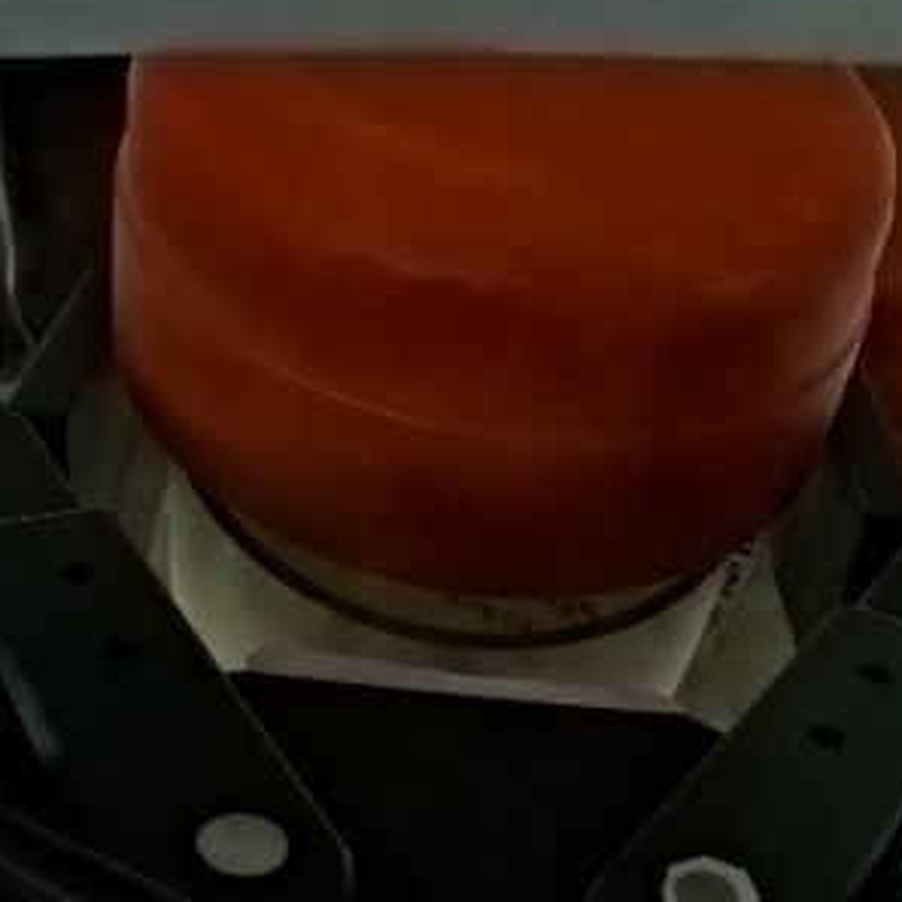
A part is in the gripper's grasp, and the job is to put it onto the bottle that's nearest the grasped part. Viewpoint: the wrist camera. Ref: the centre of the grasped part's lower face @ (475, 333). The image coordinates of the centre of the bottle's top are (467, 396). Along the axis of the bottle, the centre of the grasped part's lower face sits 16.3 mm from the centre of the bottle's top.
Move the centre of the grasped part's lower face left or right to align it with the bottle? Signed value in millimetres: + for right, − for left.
+0.5

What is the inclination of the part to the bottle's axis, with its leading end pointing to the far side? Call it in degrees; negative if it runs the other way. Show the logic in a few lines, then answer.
If it were straight, the part would be seen about 47° from end-on
It's seen about 54° from end-on
Its tail end leans 54 - 47 = 7° to the far side, so its leading end points to the near side
=> -7

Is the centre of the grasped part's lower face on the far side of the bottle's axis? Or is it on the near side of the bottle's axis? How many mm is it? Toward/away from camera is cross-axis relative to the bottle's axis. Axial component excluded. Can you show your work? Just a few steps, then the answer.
Leading end at (475, 333), bottle at (467, 396)
Gap along the axis ≈ 16.3 mm
Pushed straight on, it lands at (454, 439)
Its miss has a component of 44.1 px to the near side
Scale that way ≈ 6.44 px/mm
Offset = 44.1 / 6.44 = 6.8 mm
=> 6.8 mm to the near side
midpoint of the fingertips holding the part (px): (468, 369)
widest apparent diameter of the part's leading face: 719 px
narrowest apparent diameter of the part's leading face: 442 px
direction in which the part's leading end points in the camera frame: [-0.14, 0.79, 0.60]
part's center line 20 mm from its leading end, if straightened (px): (503, 180)
